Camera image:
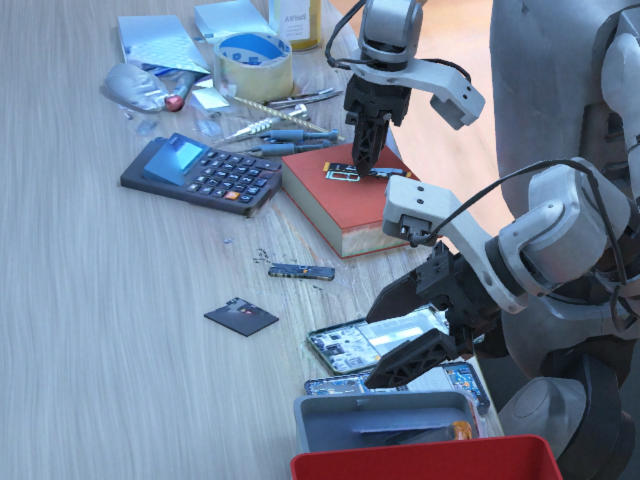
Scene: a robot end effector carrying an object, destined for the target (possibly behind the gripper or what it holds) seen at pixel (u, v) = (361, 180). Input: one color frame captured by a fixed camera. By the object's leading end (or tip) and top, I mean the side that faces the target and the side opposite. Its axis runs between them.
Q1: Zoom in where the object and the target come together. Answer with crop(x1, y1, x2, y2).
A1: crop(190, 20, 470, 300)
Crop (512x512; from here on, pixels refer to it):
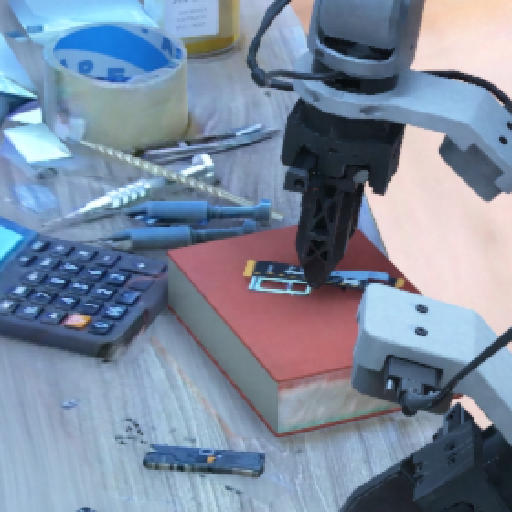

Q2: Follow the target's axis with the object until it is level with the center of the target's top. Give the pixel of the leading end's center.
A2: (322, 286)

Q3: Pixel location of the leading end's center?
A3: (322, 280)

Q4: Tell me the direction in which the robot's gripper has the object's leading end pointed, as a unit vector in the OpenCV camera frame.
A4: [-0.01, 0.86, 0.52]

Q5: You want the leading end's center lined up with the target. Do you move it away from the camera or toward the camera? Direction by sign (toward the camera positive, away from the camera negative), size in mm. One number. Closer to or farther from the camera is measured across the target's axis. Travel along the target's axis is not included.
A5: 8.8

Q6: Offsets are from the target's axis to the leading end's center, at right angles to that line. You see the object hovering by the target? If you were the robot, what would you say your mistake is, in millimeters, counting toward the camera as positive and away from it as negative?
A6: -8.8 mm

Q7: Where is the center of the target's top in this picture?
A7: (313, 293)

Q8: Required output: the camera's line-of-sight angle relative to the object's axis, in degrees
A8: 61

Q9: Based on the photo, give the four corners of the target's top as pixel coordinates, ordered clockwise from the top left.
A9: (165, 250), (346, 213), (468, 339), (277, 381)

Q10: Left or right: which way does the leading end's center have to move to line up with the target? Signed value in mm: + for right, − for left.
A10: -5.1

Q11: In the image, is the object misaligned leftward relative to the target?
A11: No

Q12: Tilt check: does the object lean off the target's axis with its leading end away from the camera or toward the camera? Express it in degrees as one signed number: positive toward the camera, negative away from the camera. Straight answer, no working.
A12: 0

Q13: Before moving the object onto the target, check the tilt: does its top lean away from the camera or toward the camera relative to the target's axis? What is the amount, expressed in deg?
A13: 0°

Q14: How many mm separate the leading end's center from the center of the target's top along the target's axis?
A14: 4.3 mm
